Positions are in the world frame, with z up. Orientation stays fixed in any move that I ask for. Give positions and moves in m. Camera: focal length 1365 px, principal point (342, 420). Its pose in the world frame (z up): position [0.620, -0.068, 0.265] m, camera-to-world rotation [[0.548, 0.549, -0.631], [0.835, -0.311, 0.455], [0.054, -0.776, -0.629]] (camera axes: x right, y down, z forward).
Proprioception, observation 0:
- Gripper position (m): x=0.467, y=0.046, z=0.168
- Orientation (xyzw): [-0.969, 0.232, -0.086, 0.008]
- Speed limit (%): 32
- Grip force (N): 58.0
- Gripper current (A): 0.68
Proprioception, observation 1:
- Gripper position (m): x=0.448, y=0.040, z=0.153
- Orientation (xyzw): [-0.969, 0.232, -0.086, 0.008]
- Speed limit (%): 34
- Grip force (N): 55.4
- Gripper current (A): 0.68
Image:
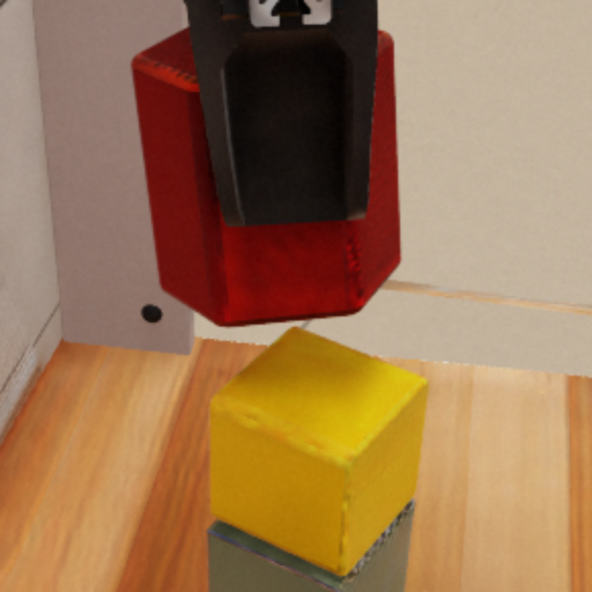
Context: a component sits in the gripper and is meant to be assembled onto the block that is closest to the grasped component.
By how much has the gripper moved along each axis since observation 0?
x=-0.019, y=-0.006, z=-0.015
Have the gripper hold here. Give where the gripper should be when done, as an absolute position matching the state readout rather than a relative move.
x=0.448, y=0.040, z=0.153
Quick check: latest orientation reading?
[-0.969, 0.232, -0.086, 0.008]
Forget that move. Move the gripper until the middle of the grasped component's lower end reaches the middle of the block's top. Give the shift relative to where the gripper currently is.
x=0.011, y=0.002, z=-0.016
